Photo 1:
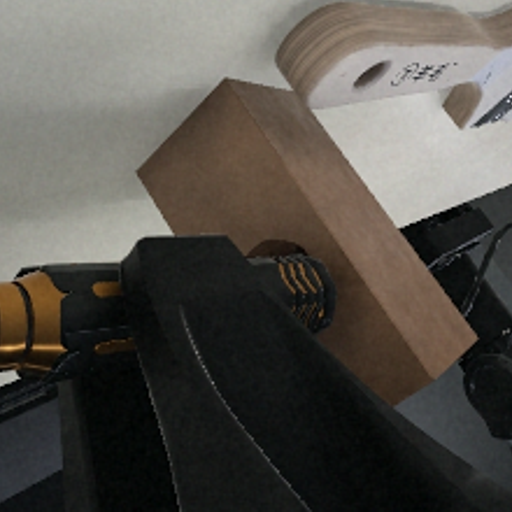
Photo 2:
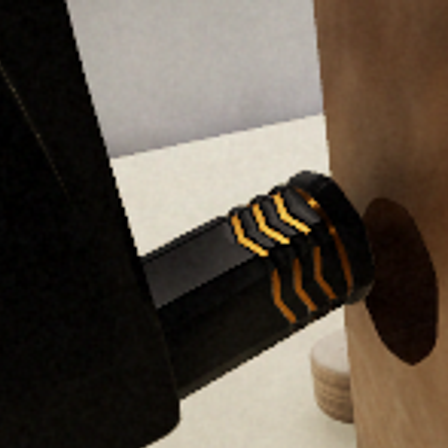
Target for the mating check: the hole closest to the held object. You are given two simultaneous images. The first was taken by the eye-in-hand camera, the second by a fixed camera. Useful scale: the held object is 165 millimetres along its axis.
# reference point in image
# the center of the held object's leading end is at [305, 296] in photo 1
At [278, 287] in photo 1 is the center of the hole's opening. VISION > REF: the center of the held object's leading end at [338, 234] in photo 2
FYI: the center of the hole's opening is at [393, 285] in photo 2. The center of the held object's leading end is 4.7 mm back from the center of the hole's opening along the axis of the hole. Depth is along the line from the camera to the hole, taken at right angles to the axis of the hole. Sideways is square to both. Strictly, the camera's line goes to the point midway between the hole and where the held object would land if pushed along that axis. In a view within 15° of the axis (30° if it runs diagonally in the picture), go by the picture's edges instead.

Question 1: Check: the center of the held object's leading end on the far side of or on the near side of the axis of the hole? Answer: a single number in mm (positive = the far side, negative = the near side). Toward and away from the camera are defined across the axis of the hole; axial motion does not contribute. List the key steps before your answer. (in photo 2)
Photo 2: leading end at [338, 234], hole at [393, 285]
Photo 1: leading end at [305, 296], hole at [278, 287]
Let g be the gap along the axis, d the offset away from photo 2's camera, and s the offset downward in photo 2
s ≈ -8.8 mm
In photo 2 it looks 6.0 mm out along the axis: 0.9 g + 0.44 d + 0.03 s = 6.0
In photo 1 it looks -5.3 mm out along the axis: 0.53 g - 0.66 d + 0.54 s = -5.3
Solving: g = 4.7 mm, d = 4.6 mm
=> +4.6

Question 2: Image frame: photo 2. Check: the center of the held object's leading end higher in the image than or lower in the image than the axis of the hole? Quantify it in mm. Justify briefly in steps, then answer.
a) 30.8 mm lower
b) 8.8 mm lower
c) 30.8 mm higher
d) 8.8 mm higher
Leading end at [338, 234], hole at [393, 285]
Gap along the axis ≈ 4.7 mm
Pushed straight in, it lands at [367, 227]
Its miss has a component of 62.6 px toward the top of the picture
Scale that way ≈ 7.14 px/mm
Offset = 62.6 / 7.14 = 8.8 mm
=> d

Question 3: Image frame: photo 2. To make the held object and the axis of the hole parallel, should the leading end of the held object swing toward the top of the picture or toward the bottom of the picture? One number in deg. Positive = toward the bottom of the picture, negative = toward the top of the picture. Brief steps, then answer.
Leading end at [338, 234]
20 mm back along its center line: [221, 300]
If it were straight, that would be at [205, 267]
The difference has a component of 35.8 px toward the bottom of the picture
At about 7.72 px/mm, that's 35.8 / 7.72 = 4.6 mm
Its tail end leans asin(4.6 / 20) = 13° that way, so its leading end points toward the top of the picture
=> +13
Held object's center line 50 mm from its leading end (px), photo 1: [119, 314]
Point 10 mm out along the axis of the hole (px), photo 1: [257, 294]
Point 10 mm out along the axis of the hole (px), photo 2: [331, 303]
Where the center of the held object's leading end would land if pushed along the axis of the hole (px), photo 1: [315, 293]

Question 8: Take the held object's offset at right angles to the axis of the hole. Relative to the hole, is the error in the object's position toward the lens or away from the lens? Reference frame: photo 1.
Toward the lens

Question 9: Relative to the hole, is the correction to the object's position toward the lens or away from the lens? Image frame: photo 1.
Away from the lens

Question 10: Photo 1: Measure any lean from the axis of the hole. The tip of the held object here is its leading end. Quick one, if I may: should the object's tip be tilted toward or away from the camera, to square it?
Away

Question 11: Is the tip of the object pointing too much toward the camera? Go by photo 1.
Yes
